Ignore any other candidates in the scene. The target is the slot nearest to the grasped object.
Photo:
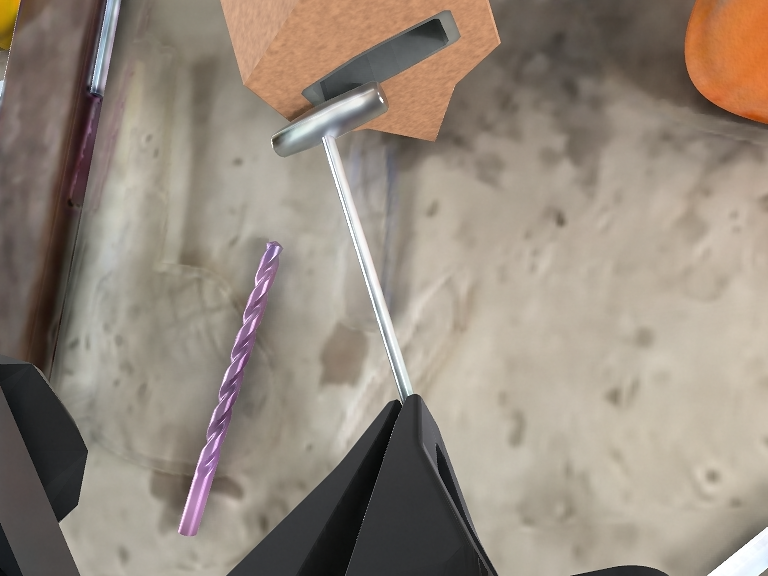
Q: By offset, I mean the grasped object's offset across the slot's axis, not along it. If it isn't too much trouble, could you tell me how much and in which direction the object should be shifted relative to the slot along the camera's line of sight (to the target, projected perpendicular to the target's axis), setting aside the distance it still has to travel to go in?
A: 8 mm toward the camera
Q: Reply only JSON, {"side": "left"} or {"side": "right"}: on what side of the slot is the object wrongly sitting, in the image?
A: {"side": "left"}
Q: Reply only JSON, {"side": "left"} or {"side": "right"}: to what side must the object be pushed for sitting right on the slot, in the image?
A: {"side": "right"}
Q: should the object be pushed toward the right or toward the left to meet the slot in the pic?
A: toward the right
